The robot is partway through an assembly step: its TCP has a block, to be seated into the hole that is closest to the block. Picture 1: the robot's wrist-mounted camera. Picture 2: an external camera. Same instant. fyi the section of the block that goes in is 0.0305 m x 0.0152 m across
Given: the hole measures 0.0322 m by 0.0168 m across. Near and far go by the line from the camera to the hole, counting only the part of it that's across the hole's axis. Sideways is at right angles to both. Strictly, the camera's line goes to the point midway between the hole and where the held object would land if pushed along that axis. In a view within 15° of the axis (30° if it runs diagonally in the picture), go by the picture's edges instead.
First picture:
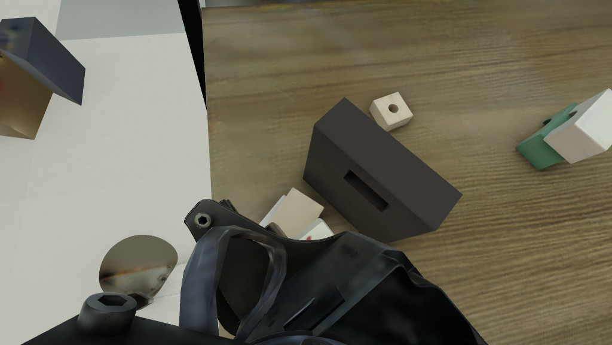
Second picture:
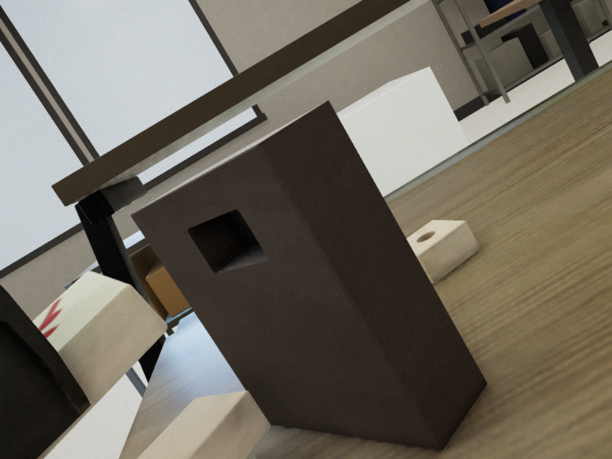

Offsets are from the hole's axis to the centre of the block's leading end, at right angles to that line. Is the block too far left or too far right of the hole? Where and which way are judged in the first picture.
right

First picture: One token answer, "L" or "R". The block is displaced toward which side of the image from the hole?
R

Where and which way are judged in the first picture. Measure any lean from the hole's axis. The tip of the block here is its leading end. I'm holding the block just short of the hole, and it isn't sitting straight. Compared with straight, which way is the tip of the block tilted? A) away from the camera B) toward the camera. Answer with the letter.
B

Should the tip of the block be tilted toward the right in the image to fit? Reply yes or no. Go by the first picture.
no

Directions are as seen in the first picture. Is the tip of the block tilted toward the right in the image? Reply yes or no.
yes

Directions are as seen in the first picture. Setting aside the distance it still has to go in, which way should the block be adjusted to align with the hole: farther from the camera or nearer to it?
Farther

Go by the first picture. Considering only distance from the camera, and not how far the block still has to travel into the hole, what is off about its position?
It is too close to the camera
